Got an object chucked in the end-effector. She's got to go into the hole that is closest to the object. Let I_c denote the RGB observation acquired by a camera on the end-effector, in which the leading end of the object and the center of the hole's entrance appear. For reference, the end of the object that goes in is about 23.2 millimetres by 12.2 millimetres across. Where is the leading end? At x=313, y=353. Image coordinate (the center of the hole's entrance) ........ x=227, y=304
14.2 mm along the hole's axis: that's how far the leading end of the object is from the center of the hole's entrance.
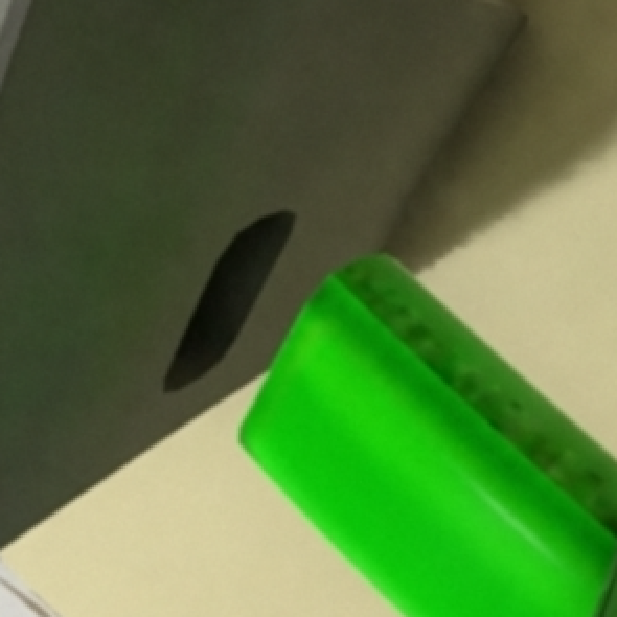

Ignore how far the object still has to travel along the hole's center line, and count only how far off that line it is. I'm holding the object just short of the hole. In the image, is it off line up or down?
up

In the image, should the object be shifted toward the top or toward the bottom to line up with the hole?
Toward the bottom

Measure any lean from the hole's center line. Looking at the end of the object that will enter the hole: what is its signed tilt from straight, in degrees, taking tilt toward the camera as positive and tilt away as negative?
-8°

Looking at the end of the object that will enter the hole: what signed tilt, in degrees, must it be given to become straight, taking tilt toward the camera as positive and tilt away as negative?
8°

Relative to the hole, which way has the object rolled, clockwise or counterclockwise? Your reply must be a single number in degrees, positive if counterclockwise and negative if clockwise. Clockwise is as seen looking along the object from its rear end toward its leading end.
+1

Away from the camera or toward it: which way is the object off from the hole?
toward

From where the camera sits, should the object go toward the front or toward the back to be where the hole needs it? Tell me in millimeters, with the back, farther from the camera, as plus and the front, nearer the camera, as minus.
+13.4 mm

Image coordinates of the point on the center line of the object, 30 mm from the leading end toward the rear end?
x=559, y=586

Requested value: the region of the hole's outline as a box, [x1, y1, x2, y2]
[163, 211, 296, 392]

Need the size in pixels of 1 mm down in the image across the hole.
8.9

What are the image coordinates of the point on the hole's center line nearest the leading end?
x=322, y=384

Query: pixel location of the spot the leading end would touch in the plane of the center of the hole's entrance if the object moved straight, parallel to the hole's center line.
x=204, y=260
